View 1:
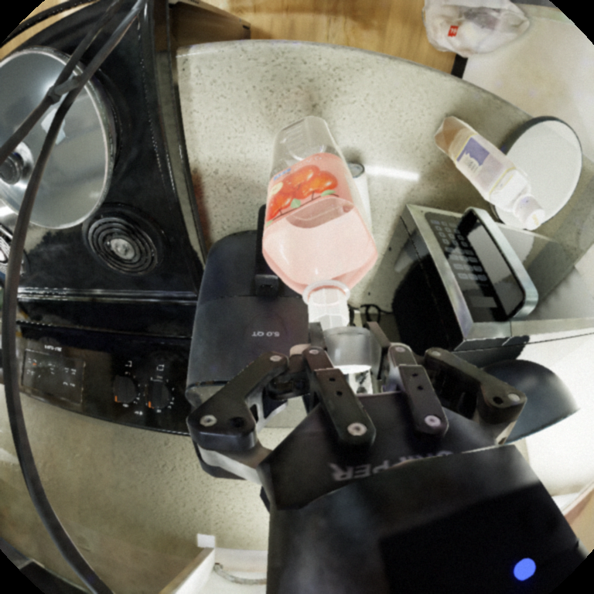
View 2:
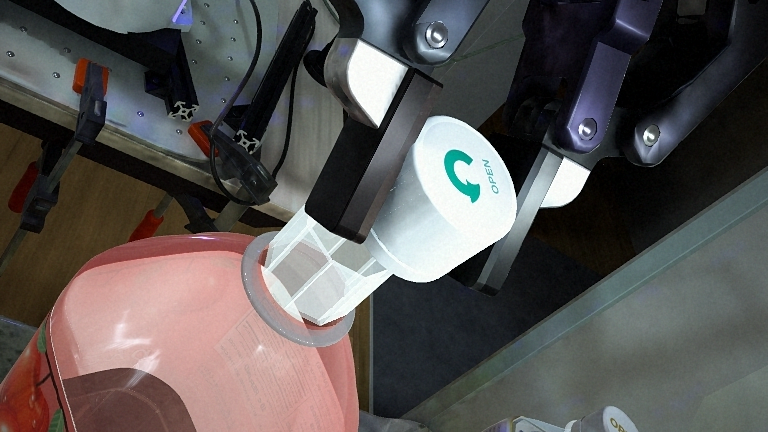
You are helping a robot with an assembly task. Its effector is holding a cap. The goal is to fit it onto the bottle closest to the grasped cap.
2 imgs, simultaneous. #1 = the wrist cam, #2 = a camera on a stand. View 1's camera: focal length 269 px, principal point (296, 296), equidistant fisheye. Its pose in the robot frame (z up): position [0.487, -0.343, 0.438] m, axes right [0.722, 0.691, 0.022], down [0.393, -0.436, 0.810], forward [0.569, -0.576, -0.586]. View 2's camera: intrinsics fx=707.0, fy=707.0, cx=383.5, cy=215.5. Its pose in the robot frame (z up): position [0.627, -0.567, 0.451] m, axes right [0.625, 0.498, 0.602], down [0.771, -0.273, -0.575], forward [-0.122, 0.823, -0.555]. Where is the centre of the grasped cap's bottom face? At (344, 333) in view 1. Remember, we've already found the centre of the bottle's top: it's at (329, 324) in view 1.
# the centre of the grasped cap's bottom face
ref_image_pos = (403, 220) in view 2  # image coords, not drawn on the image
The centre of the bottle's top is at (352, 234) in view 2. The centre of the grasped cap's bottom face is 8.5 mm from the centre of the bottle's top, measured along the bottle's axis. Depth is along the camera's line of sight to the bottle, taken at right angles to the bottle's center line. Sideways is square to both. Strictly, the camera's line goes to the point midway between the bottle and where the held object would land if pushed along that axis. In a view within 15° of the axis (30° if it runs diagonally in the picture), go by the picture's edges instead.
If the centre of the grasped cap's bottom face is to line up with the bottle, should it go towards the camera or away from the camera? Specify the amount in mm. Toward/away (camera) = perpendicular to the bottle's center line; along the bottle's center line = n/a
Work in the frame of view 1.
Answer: Away, 0.7 mm
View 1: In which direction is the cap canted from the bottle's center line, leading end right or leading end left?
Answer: Right
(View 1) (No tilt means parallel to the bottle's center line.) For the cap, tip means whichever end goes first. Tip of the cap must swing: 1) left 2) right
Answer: 1
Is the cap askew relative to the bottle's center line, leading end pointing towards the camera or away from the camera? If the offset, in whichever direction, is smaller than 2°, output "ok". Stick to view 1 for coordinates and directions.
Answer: Towards
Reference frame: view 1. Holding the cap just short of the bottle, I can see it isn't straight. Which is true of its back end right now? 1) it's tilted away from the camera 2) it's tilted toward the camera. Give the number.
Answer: 1
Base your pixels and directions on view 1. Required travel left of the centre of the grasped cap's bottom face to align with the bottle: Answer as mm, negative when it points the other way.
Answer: 9.1
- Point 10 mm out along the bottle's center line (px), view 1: (330, 338)
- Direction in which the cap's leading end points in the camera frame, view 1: [0.00, -0.90, 0.43]
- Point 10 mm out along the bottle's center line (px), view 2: (378, 209)
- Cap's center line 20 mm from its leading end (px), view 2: (459, 180)
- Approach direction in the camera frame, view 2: [-0.60, 0.57, 0.55]
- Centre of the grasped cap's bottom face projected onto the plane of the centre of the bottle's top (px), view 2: (381, 240)
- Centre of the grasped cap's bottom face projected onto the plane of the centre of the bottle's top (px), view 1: (343, 322)
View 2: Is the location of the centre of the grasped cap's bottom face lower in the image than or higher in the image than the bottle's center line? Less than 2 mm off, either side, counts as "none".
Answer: Lower
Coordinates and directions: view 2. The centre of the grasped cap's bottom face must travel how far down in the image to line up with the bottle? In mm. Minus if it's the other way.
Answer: -5.8
